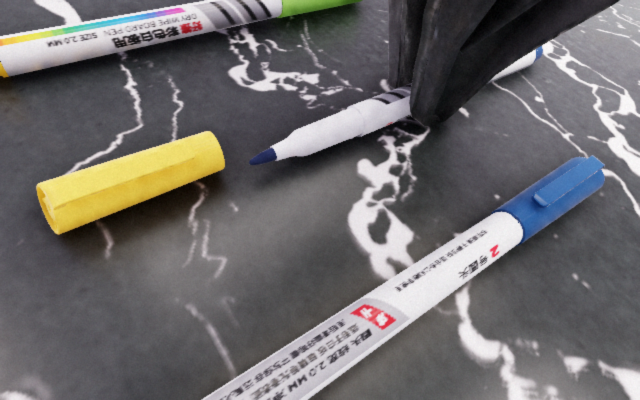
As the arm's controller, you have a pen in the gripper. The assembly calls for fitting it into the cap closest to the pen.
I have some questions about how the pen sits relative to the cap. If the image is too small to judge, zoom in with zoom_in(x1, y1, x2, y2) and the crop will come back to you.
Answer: zoom_in(180, 120, 330, 270)
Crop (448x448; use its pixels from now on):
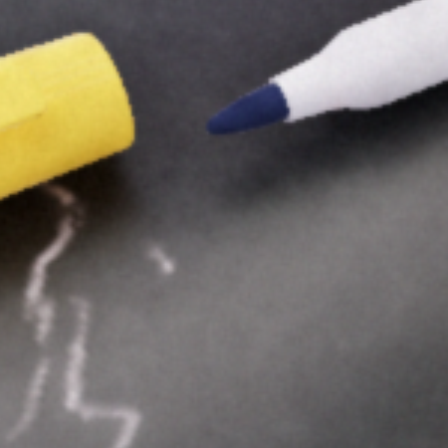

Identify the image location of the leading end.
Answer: (207, 129)

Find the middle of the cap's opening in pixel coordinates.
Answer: (106, 90)

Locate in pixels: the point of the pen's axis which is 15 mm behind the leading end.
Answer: (346, 74)

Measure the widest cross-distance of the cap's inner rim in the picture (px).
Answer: 106

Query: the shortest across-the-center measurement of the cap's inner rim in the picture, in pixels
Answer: 30

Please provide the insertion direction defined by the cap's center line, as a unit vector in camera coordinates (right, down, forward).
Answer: [-0.81, 0.38, -0.45]

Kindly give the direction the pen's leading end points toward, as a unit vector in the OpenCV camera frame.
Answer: [-0.80, 0.39, -0.46]

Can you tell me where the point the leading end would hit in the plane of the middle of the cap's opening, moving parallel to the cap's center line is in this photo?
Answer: (148, 152)

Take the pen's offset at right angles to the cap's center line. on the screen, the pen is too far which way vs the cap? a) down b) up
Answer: a

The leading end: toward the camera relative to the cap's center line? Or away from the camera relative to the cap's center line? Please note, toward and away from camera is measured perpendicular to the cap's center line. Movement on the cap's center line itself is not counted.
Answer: toward

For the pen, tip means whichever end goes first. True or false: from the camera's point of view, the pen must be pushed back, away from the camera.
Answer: True

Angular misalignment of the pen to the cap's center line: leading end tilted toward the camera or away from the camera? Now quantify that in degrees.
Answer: 1 degree toward

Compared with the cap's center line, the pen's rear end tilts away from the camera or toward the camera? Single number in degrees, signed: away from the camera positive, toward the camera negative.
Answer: 1
